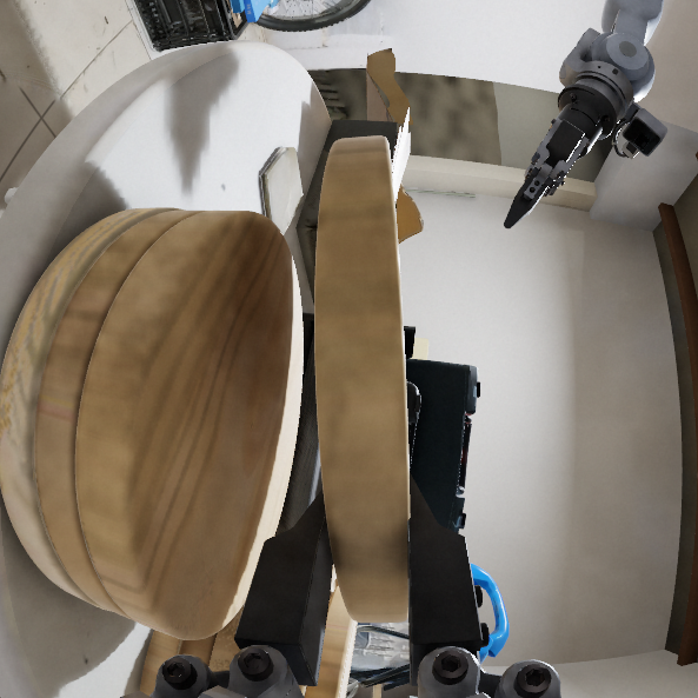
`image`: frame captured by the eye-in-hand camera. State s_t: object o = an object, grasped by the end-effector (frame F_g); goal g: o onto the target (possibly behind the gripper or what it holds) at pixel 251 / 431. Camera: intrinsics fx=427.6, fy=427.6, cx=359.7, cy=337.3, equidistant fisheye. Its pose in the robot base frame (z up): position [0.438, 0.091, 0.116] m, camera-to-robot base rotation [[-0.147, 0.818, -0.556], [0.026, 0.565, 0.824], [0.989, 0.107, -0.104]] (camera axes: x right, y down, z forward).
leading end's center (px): (357, 380)
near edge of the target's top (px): (126, 436)
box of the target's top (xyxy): [124, 213, 304, 641]
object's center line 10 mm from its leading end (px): (379, 379)
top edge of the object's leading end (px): (351, 179)
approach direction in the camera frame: [-0.99, -0.11, 0.10]
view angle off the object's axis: 85°
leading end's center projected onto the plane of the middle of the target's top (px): (254, 367)

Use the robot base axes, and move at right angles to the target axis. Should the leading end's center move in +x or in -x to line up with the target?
+x

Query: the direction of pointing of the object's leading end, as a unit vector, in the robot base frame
[0.14, 0.07, -0.99]

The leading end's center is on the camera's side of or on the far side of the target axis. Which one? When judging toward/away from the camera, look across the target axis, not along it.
camera's side

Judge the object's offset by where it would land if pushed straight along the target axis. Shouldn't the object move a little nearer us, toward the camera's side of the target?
No

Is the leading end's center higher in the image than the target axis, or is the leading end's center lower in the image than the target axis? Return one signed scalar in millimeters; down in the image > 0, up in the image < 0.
-30

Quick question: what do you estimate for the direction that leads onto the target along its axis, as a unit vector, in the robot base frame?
[0.00, 0.00, -1.00]

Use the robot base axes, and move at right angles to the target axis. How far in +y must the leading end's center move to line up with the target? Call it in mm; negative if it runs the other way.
+20

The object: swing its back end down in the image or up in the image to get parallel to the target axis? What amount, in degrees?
9° down

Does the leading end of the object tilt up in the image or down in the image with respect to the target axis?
down
